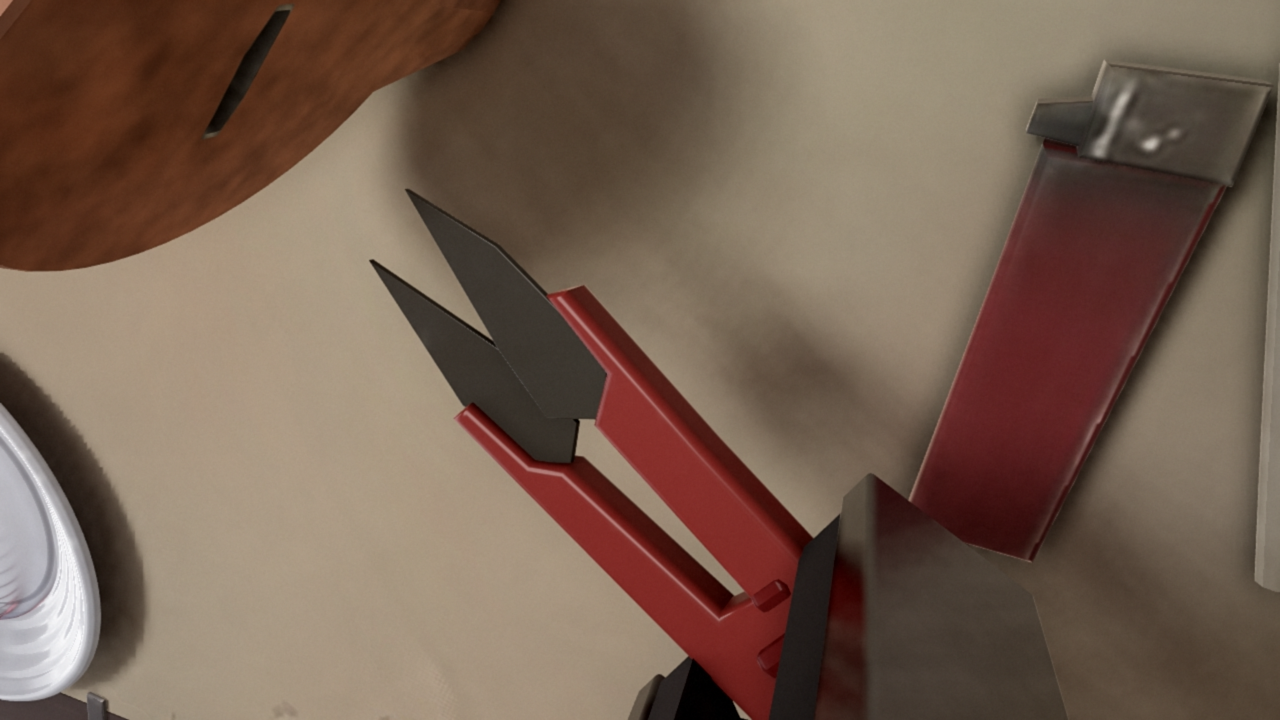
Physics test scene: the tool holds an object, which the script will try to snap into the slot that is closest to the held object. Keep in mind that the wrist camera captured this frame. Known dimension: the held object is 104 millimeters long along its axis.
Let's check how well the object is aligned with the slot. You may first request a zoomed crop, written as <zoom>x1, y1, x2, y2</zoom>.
<zoom>20, 0, 740, 720</zoom>
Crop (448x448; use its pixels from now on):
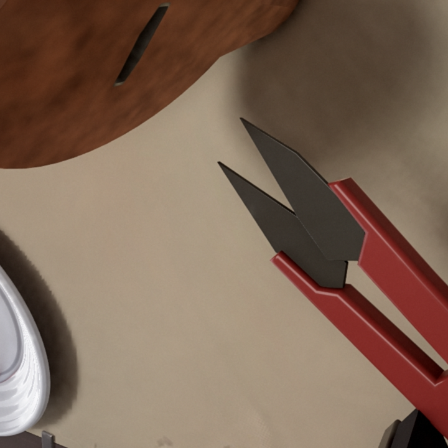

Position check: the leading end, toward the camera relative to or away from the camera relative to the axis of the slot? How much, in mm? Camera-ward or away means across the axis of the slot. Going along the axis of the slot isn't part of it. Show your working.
Leading end at (229, 140), slot at (140, 46)
Gap along the axis ≈ 22.1 mm
Pushed straight in, it lands at (151, 56)
Its miss has a component of 14.8 px away from the camera
Scale that way ≈ 2.36 px/mm
Offset = 14.8 / 2.36 = 6.3 mm
Final answer: Away, 6.3 mm

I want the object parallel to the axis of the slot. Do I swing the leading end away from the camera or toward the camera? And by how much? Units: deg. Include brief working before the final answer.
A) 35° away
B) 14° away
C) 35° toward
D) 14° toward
If it were straight, the object would be seen about 77° from end-on
It's seen about 63° from end-on
Its back end leans 77 - 63 = 14° toward the camera, so its leading end points away from the camera
Final answer: D
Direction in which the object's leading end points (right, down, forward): [-0.69, -0.71, 0.16]
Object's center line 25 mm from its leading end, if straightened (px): (314, 231)
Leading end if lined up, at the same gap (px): (223, 135)
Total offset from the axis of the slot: 6.3 mm
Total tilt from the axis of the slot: 14°
